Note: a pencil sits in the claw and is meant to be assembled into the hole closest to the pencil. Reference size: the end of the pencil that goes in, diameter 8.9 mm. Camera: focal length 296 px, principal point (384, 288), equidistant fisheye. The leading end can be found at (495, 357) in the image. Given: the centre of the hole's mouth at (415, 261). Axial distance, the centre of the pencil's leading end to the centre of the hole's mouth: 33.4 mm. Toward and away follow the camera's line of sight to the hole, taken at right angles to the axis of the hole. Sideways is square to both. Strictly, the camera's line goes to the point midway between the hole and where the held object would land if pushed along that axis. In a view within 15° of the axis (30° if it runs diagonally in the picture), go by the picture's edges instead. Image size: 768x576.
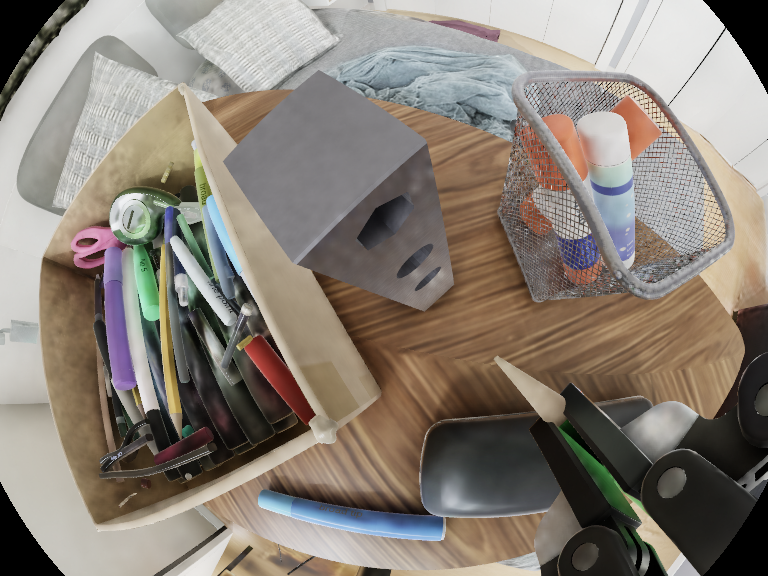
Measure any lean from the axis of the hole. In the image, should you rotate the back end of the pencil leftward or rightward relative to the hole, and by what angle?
Leftward, 8°

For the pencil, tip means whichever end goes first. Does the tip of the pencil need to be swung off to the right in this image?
Yes.

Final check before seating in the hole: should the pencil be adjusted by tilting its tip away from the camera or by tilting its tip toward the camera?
It should be adjusted by tilting its tip 3° toward the camera.

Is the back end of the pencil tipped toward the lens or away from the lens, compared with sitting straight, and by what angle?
Toward the lens, 3°

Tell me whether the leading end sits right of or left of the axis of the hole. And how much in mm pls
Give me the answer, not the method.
1.3 mm left

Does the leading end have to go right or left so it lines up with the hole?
right
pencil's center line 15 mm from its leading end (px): (536, 393)
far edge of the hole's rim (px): (419, 265)
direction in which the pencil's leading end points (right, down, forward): [-0.71, -0.62, 0.33]
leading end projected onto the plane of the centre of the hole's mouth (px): (411, 264)
